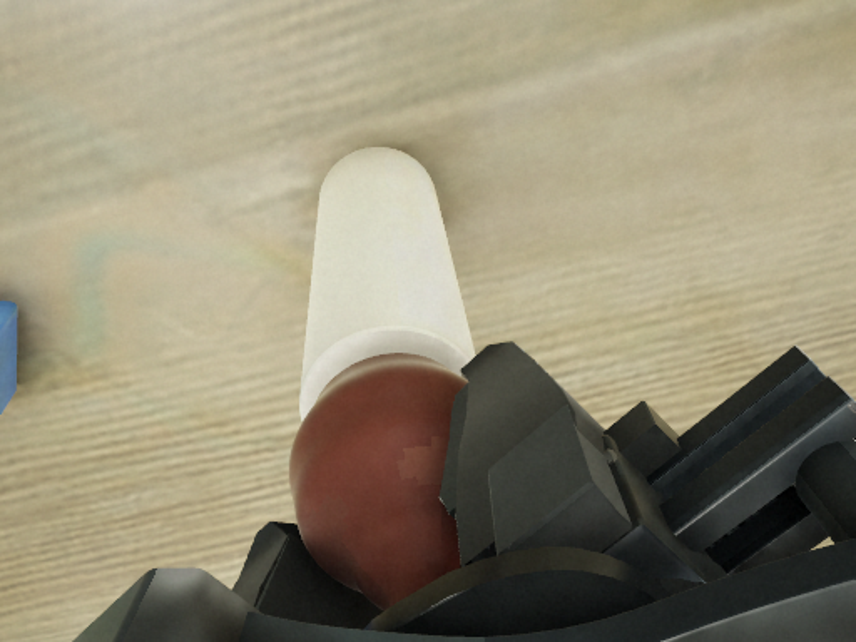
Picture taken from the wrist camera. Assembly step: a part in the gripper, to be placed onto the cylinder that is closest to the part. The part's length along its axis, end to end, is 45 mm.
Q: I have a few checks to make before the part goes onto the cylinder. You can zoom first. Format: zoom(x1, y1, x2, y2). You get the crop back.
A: zoom(220, 242, 620, 642)
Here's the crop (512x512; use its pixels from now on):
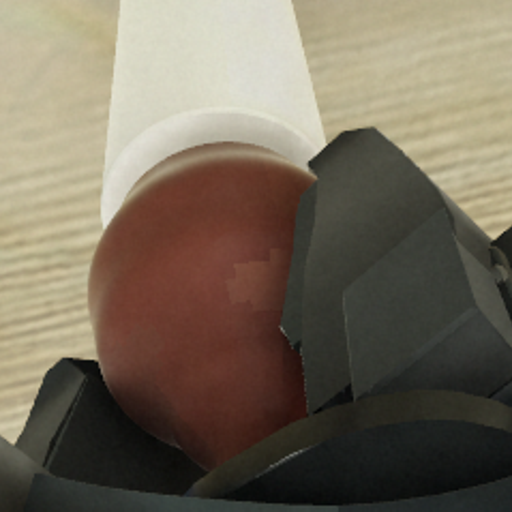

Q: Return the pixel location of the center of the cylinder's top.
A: [220, 214]

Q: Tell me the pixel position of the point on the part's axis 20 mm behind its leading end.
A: [244, 342]

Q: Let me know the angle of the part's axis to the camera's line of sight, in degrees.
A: 38

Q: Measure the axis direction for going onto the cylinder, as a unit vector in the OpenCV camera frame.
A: [-0.08, -0.49, 0.87]

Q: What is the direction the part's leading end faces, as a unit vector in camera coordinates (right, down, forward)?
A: [-0.17, -0.49, 0.85]

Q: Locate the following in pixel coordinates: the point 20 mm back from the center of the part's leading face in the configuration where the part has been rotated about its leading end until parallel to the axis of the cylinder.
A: [227, 342]

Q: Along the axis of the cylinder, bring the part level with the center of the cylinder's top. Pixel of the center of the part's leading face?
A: [218, 217]

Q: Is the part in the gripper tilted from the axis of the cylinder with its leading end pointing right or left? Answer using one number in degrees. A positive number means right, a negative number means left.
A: -5

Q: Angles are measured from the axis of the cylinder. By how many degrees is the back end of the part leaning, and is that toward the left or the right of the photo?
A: 5°, toward the right.

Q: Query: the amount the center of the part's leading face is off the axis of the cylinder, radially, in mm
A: 0.6
